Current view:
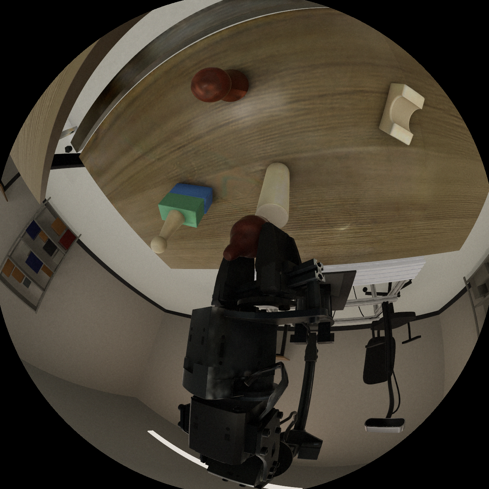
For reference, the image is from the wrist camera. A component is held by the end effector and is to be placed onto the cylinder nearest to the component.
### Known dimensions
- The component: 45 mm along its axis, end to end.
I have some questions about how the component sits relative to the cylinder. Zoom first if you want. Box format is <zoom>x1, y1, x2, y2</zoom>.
<zoom>200, 180, 330, 310</zoom>
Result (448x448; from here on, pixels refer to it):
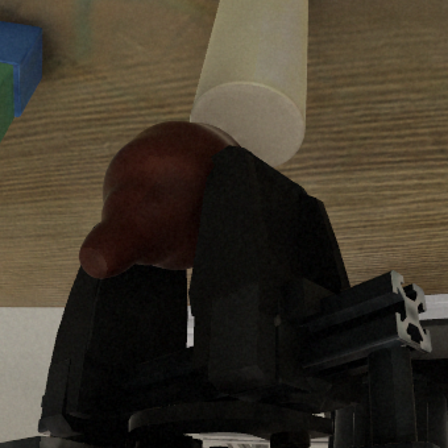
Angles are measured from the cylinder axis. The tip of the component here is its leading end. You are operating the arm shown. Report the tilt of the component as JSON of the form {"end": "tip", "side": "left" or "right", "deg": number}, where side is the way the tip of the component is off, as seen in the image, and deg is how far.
{"end": "tip", "side": "right", "deg": 21}
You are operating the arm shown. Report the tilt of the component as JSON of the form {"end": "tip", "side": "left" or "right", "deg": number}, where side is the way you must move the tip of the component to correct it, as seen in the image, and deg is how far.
{"end": "tip", "side": "left", "deg": 21}
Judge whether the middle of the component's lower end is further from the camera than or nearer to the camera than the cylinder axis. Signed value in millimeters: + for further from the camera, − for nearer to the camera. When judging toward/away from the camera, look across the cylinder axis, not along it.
3.4
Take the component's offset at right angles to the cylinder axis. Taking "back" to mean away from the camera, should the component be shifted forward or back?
forward
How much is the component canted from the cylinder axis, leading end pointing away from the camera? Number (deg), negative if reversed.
17
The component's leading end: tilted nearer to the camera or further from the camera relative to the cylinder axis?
further
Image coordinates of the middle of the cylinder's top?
(246, 131)
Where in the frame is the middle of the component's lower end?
(204, 172)
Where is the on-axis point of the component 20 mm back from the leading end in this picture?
(161, 207)
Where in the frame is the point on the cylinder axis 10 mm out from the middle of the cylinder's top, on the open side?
(242, 158)
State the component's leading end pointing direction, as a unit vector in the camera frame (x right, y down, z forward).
[0.53, -0.44, 0.73]
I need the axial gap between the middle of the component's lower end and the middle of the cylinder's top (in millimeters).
13.8 mm
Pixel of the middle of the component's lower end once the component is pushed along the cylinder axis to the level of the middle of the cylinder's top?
(212, 135)
